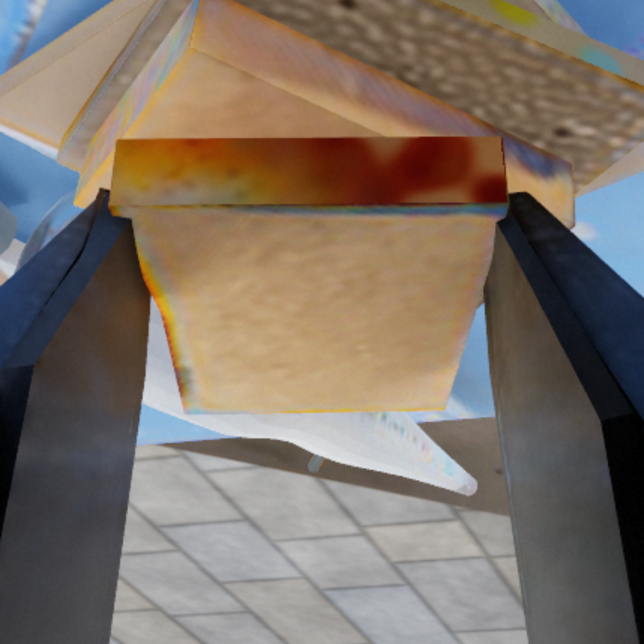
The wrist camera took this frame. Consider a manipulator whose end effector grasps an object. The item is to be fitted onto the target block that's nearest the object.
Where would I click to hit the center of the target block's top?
[331, 211]

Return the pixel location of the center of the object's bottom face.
[312, 261]

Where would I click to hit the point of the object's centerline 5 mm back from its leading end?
[312, 300]

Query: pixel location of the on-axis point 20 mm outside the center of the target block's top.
[316, 366]

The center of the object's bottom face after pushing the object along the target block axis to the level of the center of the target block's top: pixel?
[317, 219]

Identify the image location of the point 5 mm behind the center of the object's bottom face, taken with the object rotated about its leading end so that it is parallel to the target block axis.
[308, 299]

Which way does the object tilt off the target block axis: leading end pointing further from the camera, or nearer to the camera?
nearer

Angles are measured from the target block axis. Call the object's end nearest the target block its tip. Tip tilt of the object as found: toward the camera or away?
As found, the tip is tilted 4° toward the camera.

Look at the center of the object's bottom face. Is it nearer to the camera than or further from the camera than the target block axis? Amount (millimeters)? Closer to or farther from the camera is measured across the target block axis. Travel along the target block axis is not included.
further, 2 mm

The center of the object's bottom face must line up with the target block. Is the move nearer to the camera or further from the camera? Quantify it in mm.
nearer, 2 mm

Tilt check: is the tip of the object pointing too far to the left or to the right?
left

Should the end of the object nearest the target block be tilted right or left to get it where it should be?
right

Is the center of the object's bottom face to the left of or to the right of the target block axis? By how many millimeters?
left, 2 mm

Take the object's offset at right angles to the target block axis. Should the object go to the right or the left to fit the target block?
It should go to the right.
